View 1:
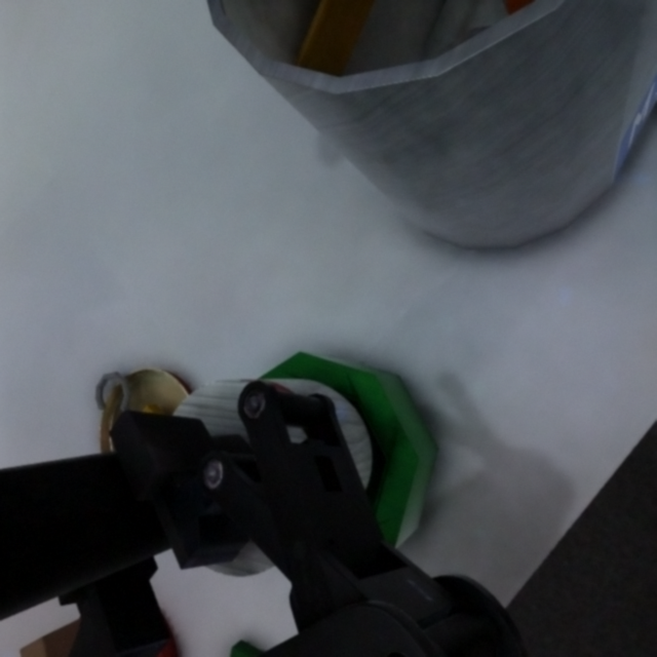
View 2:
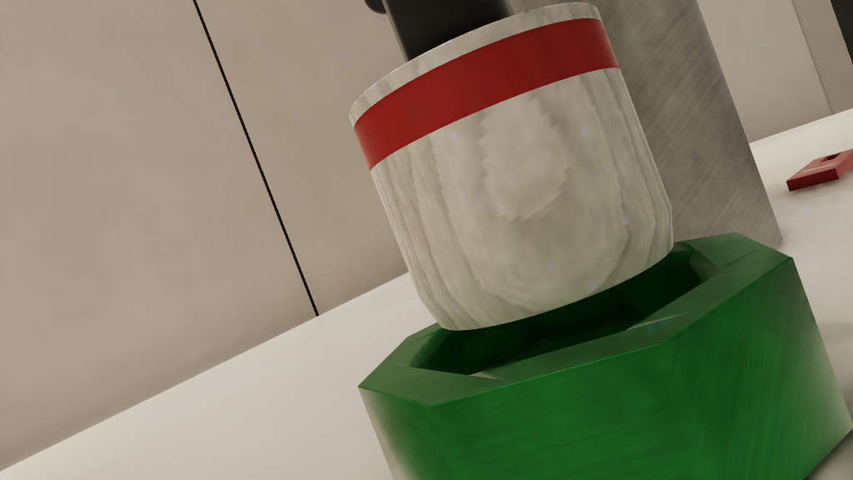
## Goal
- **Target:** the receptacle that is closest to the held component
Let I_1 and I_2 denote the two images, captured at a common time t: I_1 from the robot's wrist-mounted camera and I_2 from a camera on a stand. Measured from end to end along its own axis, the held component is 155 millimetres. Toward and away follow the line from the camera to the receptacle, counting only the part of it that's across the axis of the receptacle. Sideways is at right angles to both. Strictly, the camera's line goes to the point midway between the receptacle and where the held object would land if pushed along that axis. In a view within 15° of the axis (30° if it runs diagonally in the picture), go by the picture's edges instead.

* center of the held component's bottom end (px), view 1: [308, 452]
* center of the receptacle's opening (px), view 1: [308, 463]
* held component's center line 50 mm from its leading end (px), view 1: [218, 478]
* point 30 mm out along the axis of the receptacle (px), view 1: [262, 478]
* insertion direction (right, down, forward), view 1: [0.44, 0.09, 0.89]
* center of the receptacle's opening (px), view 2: [552, 306]
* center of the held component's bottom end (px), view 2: [550, 282]
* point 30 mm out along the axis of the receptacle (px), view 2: [499, 163]
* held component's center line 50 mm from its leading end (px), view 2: [463, 52]
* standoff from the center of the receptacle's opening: 4 mm
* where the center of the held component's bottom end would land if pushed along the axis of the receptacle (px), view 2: [557, 299]
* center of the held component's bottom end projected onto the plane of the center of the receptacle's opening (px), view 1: [313, 451]
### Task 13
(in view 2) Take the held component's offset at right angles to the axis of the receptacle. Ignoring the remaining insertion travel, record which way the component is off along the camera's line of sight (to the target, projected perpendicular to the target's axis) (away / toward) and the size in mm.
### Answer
Away, 5 mm
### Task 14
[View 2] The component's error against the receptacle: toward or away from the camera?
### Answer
Away
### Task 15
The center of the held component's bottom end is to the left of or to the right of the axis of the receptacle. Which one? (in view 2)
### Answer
right
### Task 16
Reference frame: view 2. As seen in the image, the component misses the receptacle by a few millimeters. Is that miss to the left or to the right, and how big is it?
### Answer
To the right, 1 mm
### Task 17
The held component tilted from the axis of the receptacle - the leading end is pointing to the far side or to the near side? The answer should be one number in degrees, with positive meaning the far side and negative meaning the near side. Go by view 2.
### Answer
0
